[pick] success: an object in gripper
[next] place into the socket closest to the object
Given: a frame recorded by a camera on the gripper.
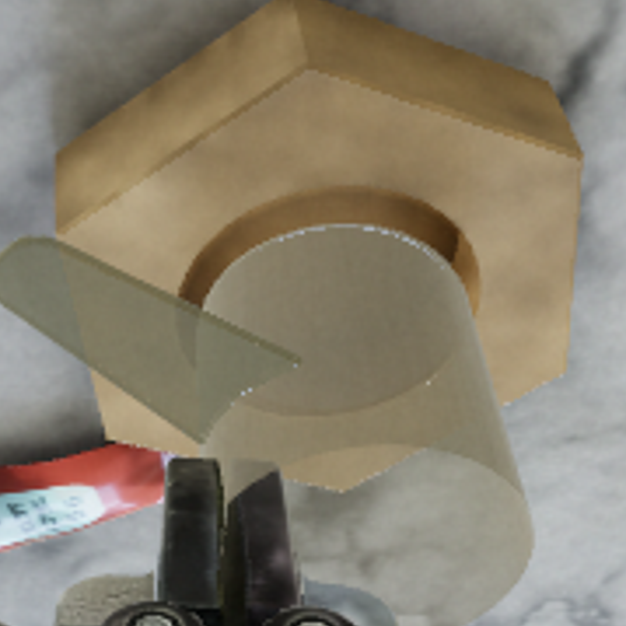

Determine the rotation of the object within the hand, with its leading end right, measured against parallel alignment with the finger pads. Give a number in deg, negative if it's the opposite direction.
-3
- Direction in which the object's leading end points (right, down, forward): [-0.05, -0.69, 0.72]
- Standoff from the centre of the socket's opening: 3.4 mm
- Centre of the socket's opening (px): x=329, y=309
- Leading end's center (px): x=332, y=323
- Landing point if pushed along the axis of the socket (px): x=329, y=309
